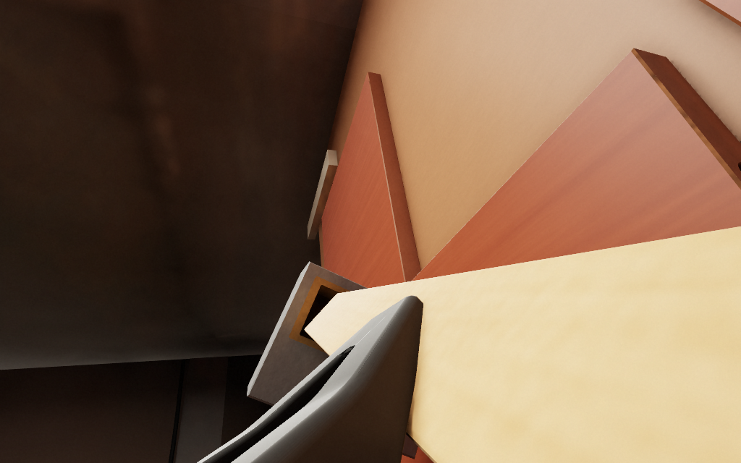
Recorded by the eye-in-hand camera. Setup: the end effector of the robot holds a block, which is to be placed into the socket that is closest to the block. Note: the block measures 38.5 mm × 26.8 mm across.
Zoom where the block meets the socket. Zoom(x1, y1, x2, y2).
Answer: zoom(230, 213, 480, 463)
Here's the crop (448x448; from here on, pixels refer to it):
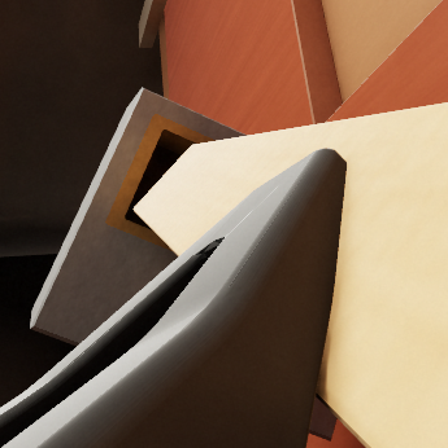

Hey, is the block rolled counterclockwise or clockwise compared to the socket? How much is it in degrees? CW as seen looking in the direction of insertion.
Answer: clockwise, 19.5°

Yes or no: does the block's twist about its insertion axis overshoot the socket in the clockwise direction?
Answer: Yes

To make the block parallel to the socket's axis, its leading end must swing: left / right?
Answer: left

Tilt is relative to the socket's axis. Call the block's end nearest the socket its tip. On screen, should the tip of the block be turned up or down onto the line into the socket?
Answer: down

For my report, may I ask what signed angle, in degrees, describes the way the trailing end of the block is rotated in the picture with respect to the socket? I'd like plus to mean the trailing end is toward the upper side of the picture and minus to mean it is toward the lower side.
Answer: -4.9°

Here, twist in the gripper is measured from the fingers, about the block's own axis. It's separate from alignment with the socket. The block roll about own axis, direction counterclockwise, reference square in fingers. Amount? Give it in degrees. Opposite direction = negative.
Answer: 0.9

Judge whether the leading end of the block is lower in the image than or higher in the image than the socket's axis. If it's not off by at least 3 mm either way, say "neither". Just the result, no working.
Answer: lower
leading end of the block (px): [207, 218]
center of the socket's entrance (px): [204, 198]
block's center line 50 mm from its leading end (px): [245, 235]
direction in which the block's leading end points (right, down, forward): [-0.25, 0.19, 0.95]
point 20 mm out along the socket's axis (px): [220, 195]
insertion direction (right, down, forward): [-0.30, 0.27, 0.91]

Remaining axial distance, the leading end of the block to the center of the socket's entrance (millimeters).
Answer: Can't tell exactly from nearly end-on: about 0 to 15 mm. A look from the side would help.
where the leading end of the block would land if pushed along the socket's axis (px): [204, 218]
